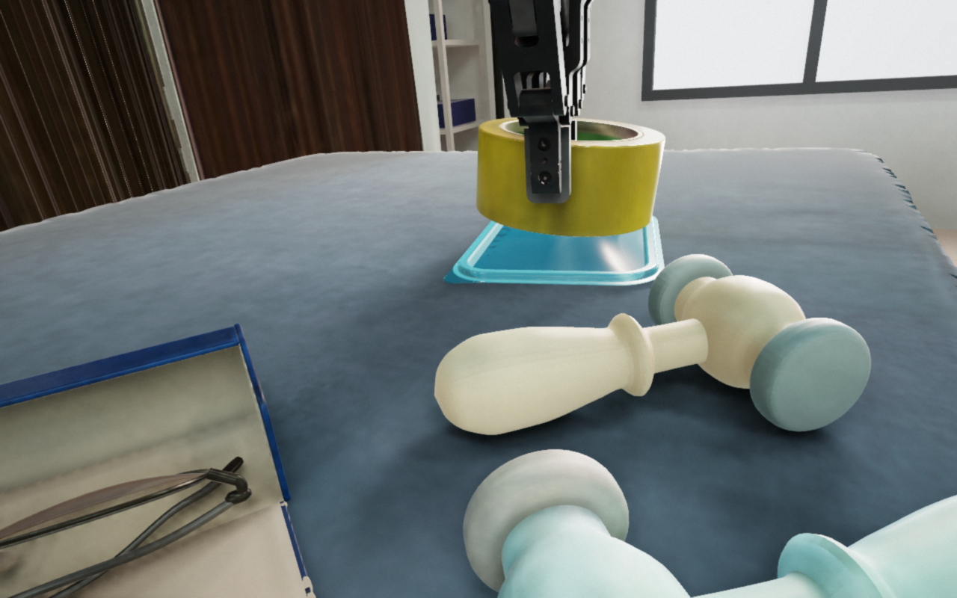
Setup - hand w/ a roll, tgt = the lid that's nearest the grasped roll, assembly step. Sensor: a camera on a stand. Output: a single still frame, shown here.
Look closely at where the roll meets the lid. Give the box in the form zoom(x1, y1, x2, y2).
zoom(440, 80, 790, 430)
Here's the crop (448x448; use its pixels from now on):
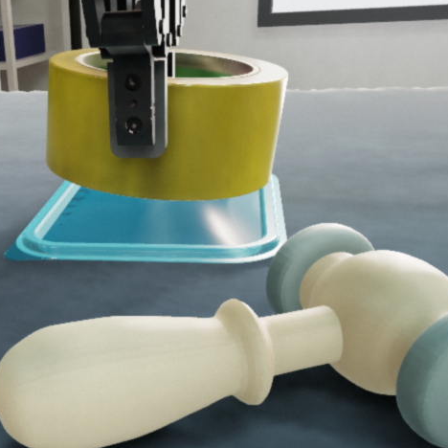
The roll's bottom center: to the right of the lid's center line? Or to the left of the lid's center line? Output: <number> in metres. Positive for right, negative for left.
-0.0006
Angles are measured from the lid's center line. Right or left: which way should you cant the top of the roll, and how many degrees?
Left, 6 degrees
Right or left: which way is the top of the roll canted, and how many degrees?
Right, 6 degrees
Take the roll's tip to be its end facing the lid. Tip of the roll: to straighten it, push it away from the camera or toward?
Toward
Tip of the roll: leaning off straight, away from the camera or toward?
Away
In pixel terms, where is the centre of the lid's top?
[157, 198]
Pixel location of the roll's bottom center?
[156, 165]
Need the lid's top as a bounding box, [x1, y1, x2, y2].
[10, 162, 283, 250]
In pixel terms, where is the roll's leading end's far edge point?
[156, 138]
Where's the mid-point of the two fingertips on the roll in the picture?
[143, 130]
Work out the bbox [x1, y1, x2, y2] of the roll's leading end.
[45, 137, 270, 201]
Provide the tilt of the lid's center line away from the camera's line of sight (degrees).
73°
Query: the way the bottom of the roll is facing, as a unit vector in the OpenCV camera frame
[-0.03, 0.90, 0.43]
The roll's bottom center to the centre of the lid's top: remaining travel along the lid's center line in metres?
0.0171 m
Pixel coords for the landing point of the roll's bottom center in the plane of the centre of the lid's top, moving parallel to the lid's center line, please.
[156, 199]
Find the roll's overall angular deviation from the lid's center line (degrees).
7°
